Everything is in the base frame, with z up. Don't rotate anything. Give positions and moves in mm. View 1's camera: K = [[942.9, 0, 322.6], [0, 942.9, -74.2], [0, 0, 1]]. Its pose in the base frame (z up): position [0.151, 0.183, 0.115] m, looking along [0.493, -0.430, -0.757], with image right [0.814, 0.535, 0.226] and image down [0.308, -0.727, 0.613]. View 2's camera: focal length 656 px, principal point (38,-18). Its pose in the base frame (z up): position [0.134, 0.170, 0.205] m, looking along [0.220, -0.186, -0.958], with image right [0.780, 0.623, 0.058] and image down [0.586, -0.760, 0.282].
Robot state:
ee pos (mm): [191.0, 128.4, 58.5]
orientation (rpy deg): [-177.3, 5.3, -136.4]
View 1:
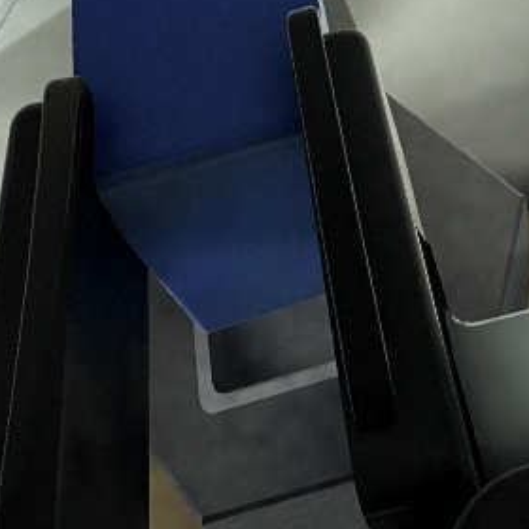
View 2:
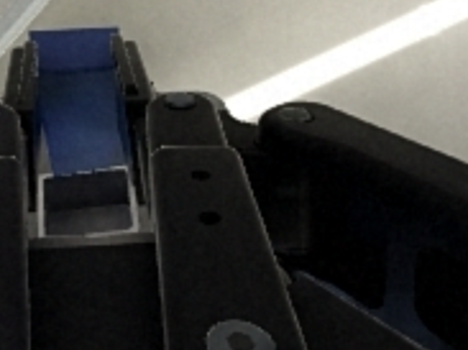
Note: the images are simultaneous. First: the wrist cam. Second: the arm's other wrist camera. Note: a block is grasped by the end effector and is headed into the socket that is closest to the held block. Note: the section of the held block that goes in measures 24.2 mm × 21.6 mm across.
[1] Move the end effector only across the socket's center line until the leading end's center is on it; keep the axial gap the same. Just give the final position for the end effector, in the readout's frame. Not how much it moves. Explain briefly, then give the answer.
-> Now at [191.0, 128.4, 58.5]
Move by [-1.0, -1.0, -4.9]
x: 191.0 - 1.0 = 190.0
y: 128.4 - 1.0 = 127.4
z: 58.5 - 4.9 = 53.6
Answer: [190.0, 127.4, 53.6]
